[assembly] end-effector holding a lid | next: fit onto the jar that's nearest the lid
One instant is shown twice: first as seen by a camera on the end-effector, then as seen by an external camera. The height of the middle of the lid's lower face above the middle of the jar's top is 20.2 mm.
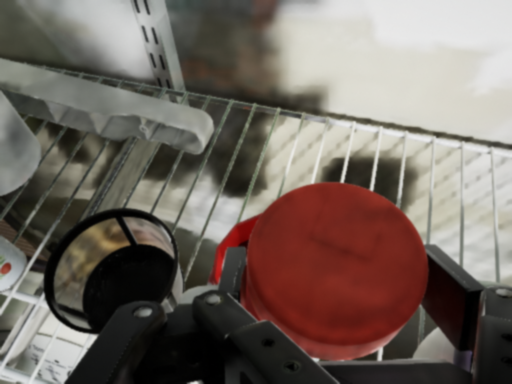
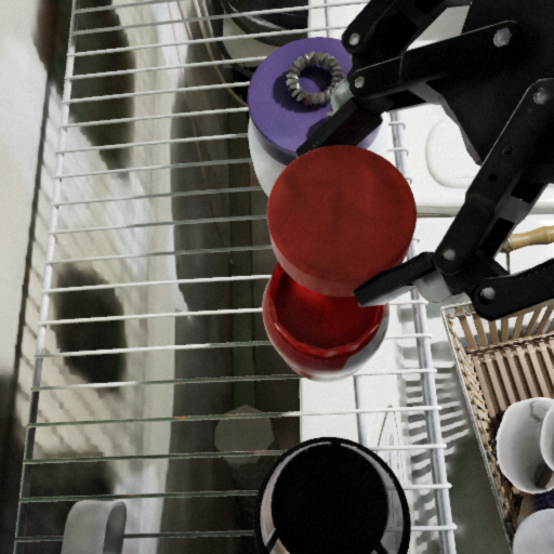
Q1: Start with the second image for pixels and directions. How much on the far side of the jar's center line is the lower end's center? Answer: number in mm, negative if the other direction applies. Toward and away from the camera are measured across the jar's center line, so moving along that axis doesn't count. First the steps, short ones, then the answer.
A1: The second image: lower end at (339, 230), jar at (325, 292)
The first image: lower end at (328, 276), jar at (275, 265)
Let g be the gap along the axis, d the offset away from the second image's camera, and s the offset to the right in the second image
s ≈ 3.8 mm
In the second image it looks 29.0 mm out along the axis: 0.26 g + 0.97 d - 0.03 s = 29.0
In the first image it looks -4.1 mm out along the axis: 0.4 g - 0.36 d - 0.84 s = -4.1
Solving: g = 19.9 mm, d = 24.7 mm
Answer: 24.7
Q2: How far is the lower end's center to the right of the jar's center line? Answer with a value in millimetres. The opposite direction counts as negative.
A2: 3.8
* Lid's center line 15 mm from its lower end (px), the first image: (333, 261)
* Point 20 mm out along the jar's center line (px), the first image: (275, 246)
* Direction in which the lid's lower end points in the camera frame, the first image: [0.03, 0.55, 0.83]
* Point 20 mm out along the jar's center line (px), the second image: (326, 280)
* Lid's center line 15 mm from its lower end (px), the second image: (340, 216)
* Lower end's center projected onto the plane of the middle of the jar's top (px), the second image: (337, 245)
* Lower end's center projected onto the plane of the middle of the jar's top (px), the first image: (323, 294)
